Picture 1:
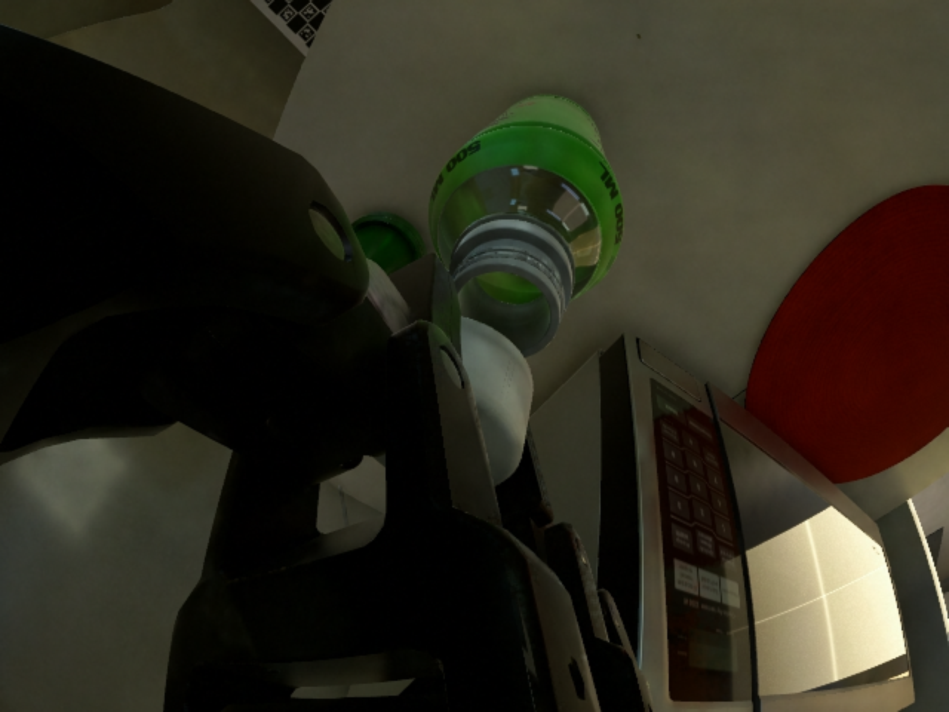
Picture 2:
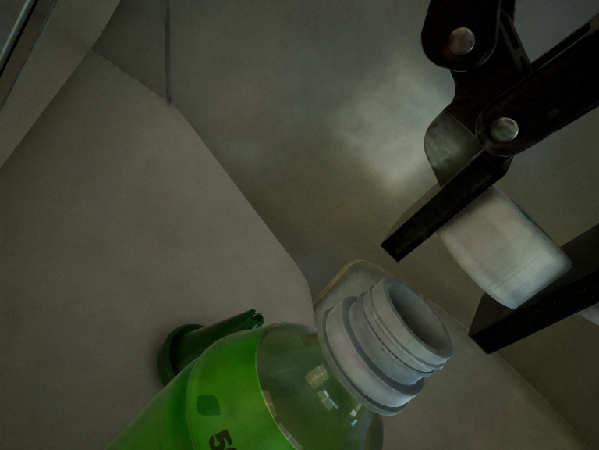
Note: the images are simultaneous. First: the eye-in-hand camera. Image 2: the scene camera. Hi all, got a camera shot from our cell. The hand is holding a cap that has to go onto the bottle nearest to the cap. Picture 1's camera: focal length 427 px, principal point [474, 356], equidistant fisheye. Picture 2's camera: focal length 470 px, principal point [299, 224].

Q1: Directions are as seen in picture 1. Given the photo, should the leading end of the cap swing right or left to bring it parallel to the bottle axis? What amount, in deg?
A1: 0.3° left
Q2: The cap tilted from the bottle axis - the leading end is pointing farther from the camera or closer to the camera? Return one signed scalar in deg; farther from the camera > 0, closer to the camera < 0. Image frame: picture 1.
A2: -0.5
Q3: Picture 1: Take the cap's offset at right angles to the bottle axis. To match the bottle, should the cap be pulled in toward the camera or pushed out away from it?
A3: Pulled in
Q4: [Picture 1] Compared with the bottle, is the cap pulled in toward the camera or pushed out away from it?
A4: Pushed out
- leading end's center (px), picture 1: [456, 376]
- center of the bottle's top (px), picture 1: [502, 315]
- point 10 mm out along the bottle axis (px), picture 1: [494, 343]
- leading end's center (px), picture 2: [472, 262]
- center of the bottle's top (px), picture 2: [418, 314]
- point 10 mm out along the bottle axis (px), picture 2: [448, 291]
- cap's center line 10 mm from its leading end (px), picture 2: [504, 237]
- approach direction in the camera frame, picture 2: [-0.64, 0.66, 0.39]
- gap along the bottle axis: 17.8 mm
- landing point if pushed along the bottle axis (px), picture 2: [420, 304]
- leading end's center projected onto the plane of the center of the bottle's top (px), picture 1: [474, 324]
